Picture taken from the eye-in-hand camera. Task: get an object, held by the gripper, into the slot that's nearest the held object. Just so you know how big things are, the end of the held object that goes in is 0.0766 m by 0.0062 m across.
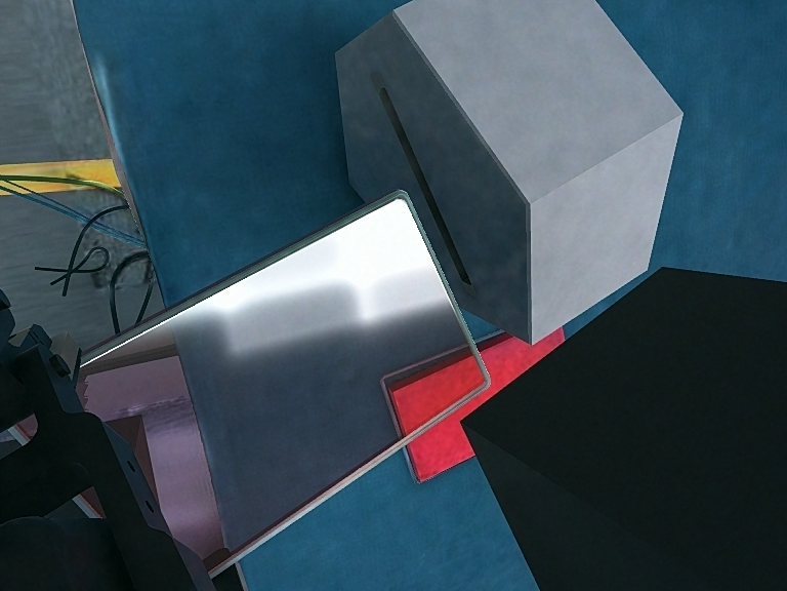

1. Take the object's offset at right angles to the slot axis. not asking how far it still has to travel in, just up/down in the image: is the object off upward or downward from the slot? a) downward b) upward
a

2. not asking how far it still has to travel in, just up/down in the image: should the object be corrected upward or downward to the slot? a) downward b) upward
b

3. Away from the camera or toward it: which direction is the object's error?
Toward the camera.

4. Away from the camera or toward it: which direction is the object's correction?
Away from the camera.

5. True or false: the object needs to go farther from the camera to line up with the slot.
True
